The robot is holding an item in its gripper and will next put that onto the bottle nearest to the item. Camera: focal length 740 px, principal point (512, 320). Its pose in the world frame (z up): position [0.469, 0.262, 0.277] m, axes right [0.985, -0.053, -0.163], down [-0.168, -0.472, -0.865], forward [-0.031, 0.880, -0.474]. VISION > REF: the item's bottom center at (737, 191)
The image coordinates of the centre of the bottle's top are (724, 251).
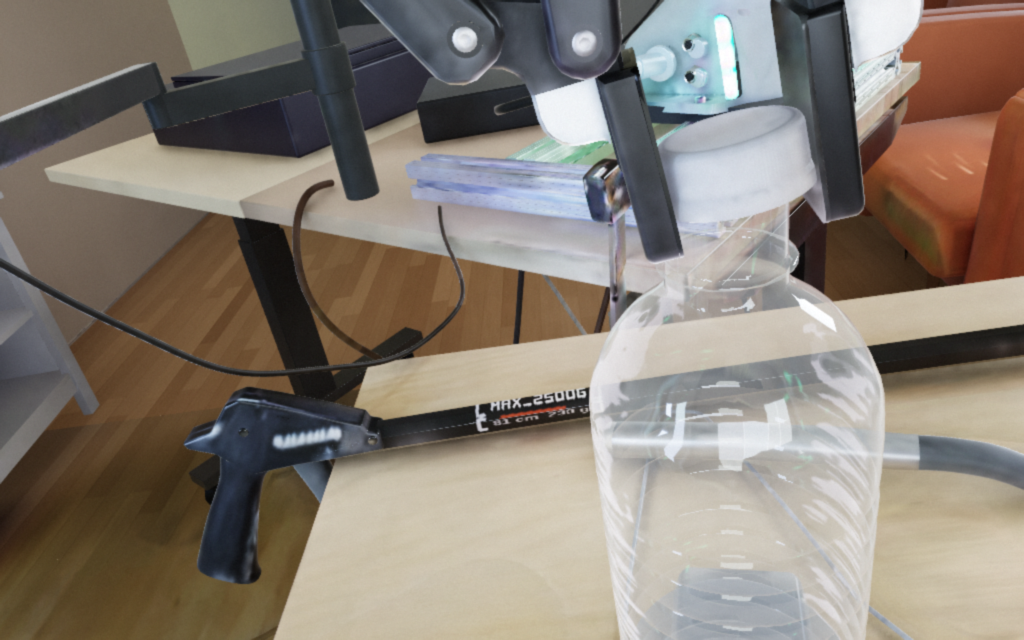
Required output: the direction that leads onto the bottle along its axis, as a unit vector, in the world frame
[0.00, 0.00, -1.00]
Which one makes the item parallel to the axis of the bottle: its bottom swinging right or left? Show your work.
Bottom at (737, 191)
10 mm back along its center line: (727, 140)
If it were straight, that would be at (736, 139)
The difference has a component of 9.2 px left
At about 5.74 px/mm, that's 9.2 / 5.74 = 1.6 mm
Its top leans asin(1.6 / 10) = 9° that way, so its bottom points right
=> left
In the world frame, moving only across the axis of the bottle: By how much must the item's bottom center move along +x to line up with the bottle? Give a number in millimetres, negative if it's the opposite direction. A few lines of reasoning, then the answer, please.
Move right ≈ -2.7 mm, along [0.96, -0.29, 0.00]
Move to the far side ≈ 0.4 mm, along [0.29, 0.96, 0.00]
x: -2.7 × 0.96 + 0.4 × 0.29 = -2.5 mm
=> -2.5
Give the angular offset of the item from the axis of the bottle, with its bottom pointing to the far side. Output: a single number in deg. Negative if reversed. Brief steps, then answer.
Bottom at (737, 191)
10 mm back along its center line: (727, 140)
If it were straight, that would be at (736, 139)
The difference has a component of 0.5 px to the far side
At about 1.64 px/mm, that's 0.5 / 1.64 = 0.3 mm
Its top leans asin(0.3 / 10) = 2° that way, so its bottom points to the near side
=> -2
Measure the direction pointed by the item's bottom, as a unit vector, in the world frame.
[0.14, -0.07, -0.99]
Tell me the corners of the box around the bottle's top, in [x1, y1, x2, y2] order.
[654, 224, 798, 283]
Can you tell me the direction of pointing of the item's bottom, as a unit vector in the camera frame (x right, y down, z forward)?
[0.31, 0.86, 0.40]
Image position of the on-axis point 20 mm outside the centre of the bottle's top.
(721, 153)
